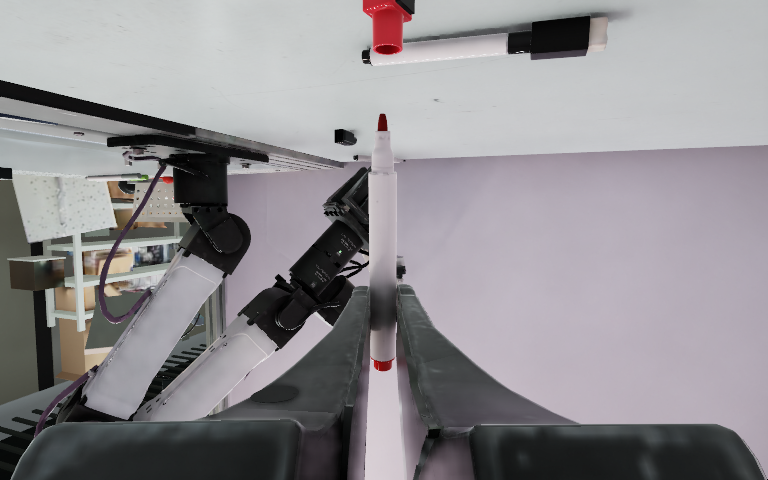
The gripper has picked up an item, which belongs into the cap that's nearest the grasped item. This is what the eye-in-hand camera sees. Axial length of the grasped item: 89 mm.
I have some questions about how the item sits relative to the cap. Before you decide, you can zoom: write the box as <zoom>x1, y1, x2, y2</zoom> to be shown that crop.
<zoom>250, 0, 460, 210</zoom>
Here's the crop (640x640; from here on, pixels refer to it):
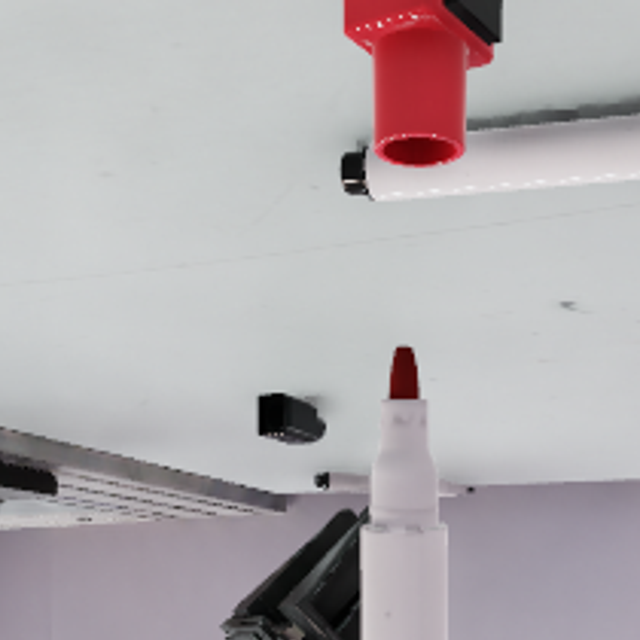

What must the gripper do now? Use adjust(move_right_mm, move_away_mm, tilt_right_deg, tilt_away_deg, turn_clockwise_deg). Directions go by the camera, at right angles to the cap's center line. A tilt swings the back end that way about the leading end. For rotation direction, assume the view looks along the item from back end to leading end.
adjust(1.5, 0.0, 0, -12, 0)
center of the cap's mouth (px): [419, 151]
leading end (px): [404, 345]
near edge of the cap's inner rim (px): [419, 137]
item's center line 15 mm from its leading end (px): [404, 495]
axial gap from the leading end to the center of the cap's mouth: 19.1 mm
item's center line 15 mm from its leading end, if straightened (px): [403, 495]
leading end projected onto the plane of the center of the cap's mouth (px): [404, 151]
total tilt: 12.1°
